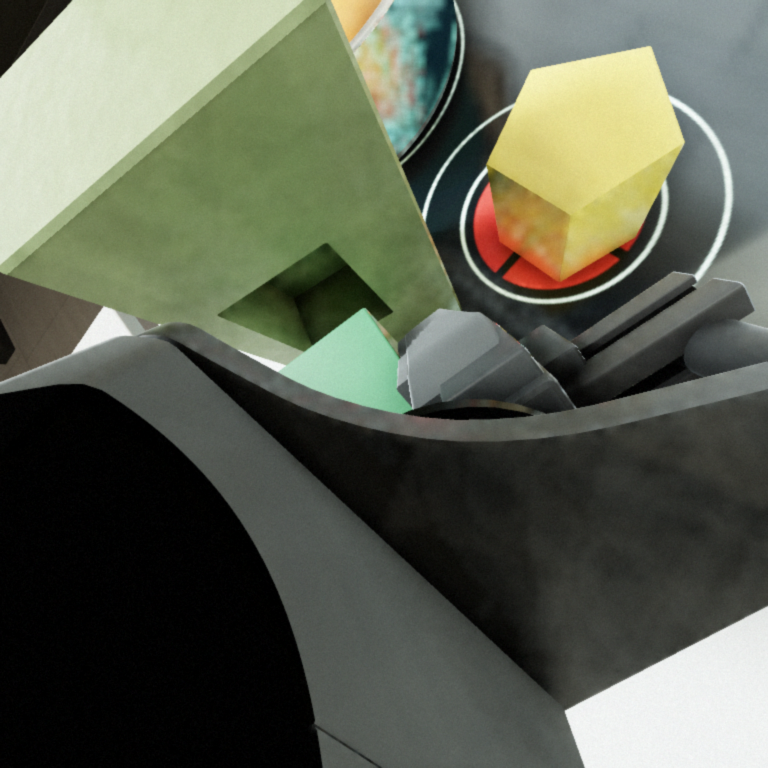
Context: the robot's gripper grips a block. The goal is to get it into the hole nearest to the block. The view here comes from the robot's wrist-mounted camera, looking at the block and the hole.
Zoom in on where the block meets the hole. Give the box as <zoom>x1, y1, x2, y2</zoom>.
<zoom>150, 130, 500, 480</zoom>
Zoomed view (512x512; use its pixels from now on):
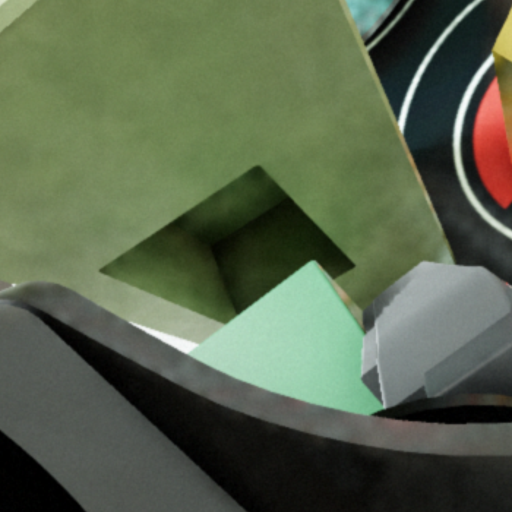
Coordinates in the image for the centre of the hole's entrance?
[248, 268]
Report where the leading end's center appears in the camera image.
[280, 338]
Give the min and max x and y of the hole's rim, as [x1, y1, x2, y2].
[96, 163, 356, 332]
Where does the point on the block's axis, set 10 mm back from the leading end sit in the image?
[313, 388]
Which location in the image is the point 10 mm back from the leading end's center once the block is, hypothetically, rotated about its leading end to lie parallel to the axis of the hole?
[303, 392]
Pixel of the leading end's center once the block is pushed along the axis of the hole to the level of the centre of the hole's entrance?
[251, 268]
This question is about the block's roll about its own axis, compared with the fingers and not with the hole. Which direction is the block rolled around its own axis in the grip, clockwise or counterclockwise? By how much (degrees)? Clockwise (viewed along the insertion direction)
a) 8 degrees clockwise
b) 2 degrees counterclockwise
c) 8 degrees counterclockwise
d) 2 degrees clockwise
a
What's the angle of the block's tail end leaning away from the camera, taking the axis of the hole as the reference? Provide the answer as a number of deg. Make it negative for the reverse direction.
+4
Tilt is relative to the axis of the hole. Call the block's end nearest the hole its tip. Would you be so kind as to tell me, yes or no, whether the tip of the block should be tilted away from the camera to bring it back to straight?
Yes
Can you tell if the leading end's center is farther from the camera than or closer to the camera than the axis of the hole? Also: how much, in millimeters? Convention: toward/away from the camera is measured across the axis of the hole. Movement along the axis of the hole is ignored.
farther, 0.3 mm
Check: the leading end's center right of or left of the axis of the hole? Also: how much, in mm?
right, 0.5 mm
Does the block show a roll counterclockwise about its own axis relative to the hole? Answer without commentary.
no
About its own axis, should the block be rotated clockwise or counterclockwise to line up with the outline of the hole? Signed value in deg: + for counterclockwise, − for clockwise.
+5
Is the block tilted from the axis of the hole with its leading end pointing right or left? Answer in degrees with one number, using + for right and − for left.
-10
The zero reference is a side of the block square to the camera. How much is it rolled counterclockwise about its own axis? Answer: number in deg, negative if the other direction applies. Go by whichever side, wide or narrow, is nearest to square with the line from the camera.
+11
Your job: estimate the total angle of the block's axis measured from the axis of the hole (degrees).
11 degrees
